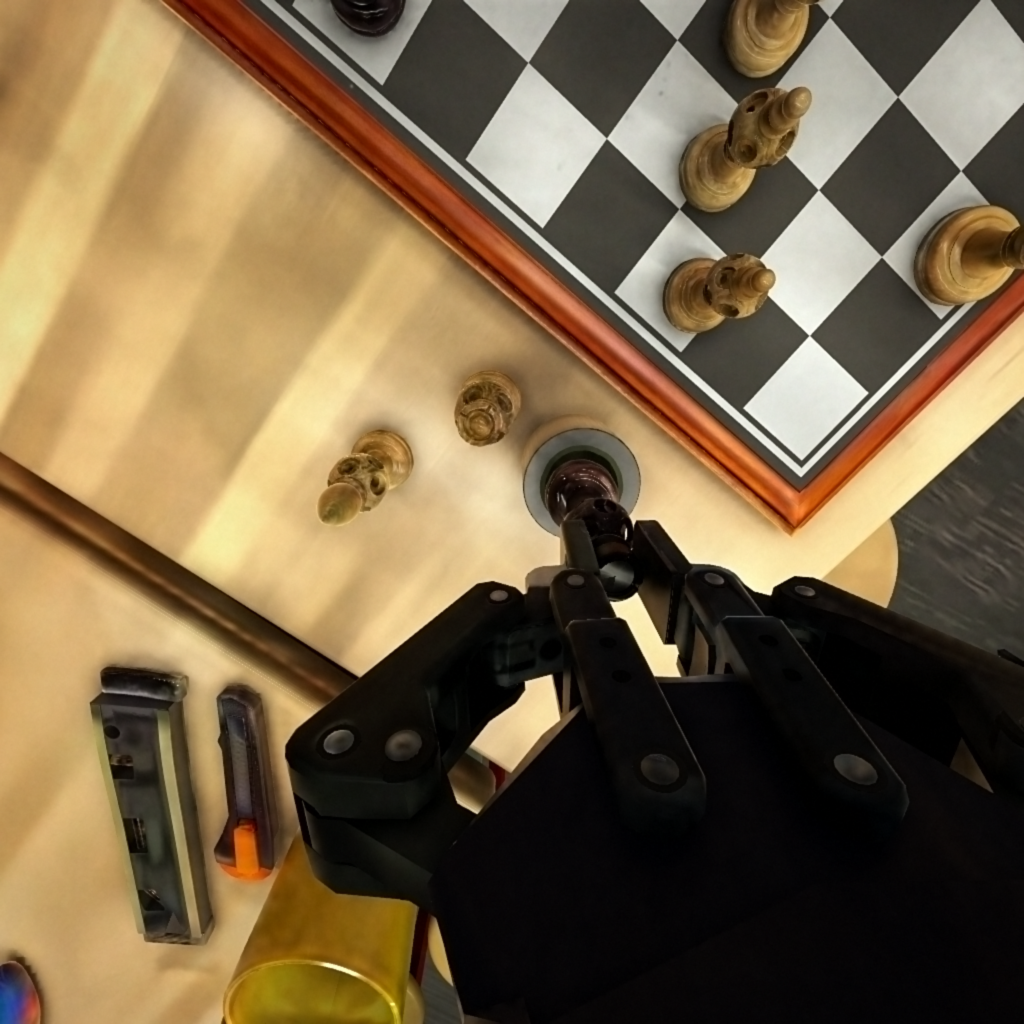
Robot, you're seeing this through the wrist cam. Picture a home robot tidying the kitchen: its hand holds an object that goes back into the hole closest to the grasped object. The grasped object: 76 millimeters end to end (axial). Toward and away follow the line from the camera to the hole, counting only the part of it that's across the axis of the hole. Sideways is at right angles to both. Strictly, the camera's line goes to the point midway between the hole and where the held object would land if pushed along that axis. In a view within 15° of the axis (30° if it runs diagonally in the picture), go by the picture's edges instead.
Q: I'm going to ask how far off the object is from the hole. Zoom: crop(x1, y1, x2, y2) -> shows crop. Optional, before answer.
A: crop(490, 410, 690, 610)
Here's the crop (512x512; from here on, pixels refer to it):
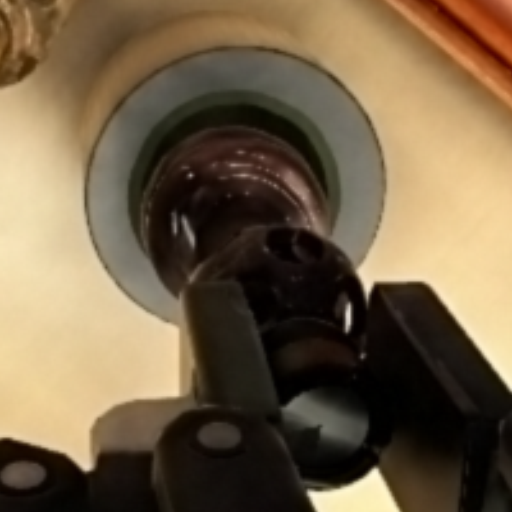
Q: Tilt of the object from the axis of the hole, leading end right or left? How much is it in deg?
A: 1 degree left
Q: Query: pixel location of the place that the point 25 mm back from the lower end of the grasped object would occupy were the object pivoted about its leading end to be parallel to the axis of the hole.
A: [251, 262]
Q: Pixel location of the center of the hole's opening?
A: [235, 196]
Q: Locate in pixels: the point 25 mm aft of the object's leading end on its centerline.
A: [255, 263]
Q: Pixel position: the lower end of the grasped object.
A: [230, 213]
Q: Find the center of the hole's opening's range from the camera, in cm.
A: 23.0 cm
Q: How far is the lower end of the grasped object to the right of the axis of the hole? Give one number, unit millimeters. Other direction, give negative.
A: -1.9
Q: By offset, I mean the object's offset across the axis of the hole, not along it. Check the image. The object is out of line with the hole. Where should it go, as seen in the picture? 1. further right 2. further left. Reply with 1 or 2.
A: 1
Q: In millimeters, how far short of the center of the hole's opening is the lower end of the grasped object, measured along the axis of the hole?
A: 6.4 mm
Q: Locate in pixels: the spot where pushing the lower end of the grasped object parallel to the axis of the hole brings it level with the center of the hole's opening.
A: [226, 203]
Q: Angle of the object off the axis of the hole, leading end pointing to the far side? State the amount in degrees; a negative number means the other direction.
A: -1
